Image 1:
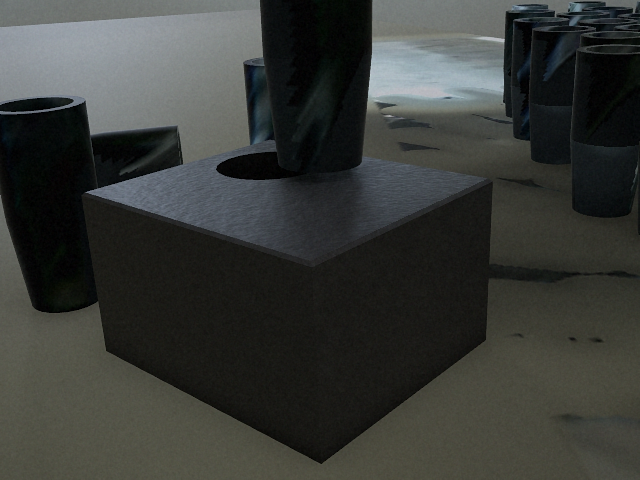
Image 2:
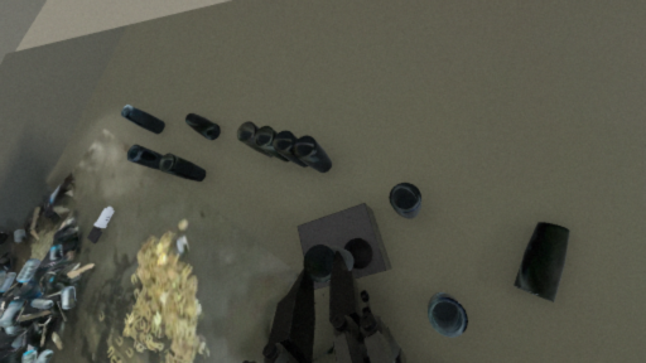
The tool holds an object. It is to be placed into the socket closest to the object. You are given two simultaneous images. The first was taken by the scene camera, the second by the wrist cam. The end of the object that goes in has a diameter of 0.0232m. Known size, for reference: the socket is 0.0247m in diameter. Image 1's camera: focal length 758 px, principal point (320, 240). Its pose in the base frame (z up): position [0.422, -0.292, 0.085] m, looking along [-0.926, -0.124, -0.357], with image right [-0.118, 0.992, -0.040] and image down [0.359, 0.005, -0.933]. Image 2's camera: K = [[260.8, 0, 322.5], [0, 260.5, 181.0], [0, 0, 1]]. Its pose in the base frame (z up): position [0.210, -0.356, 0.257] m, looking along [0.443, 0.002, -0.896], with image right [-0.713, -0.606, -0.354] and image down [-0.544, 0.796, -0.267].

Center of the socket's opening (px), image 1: (269, 164)
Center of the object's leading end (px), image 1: (320, 162)
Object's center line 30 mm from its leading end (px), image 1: (316, 23)
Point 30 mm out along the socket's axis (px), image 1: (260, 32)
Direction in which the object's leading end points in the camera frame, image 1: [0.02, 0.94, 0.35]
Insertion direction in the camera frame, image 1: [0.04, 0.93, 0.36]
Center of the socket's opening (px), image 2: (357, 253)
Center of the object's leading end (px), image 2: (342, 261)
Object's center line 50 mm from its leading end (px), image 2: (321, 263)
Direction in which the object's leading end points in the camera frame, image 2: [0.35, 0.25, 0.90]
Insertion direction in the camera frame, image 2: [0.35, 0.27, 0.90]
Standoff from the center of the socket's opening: 2 mm
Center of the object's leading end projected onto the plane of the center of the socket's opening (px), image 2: (343, 261)
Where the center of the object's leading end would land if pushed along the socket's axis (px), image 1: (320, 170)
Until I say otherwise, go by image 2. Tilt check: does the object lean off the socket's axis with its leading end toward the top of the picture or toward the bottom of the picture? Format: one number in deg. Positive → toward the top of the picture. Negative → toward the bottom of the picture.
1
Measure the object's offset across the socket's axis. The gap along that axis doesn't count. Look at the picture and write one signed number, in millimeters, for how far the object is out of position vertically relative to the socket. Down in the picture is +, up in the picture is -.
+6 mm
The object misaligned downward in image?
Yes
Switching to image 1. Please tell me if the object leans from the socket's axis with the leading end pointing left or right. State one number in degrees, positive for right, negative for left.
-1
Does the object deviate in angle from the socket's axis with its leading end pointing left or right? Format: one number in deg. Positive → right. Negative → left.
-1
